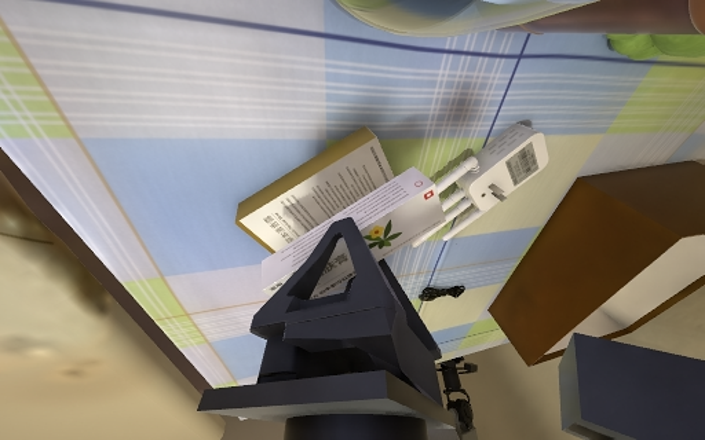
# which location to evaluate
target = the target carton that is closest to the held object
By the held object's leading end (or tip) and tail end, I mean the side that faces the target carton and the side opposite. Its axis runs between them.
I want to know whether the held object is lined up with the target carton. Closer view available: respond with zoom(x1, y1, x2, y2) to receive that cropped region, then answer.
zoom(180, 20, 560, 400)
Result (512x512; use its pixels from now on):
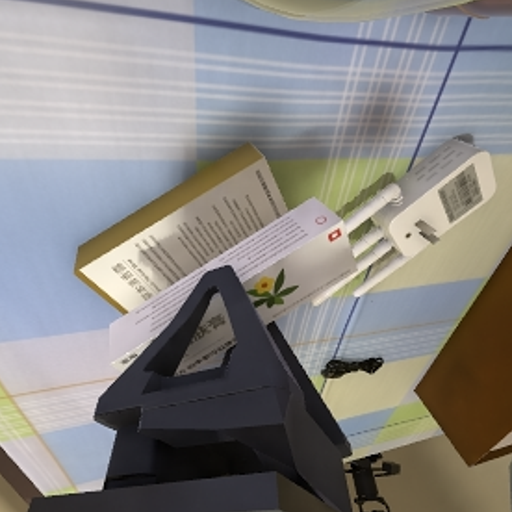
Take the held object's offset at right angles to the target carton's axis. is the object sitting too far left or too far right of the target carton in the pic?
too far right
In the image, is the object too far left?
No
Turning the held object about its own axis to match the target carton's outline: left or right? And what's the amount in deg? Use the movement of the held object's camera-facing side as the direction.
0 degrees
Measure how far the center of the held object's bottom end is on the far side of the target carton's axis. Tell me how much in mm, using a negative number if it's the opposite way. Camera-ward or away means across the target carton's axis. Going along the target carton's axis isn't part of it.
-6.7
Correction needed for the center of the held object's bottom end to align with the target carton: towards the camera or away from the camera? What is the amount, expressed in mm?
Away, 6.7 mm
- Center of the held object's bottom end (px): x=224, y=282
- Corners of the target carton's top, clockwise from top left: x=71, y=273, x=265, y=156, x=296, y=227, x=131, y=322
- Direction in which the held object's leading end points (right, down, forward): [-0.30, -0.57, 0.77]
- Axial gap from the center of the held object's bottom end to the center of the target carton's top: 49.8 mm
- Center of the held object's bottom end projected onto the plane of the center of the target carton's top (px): x=206, y=235
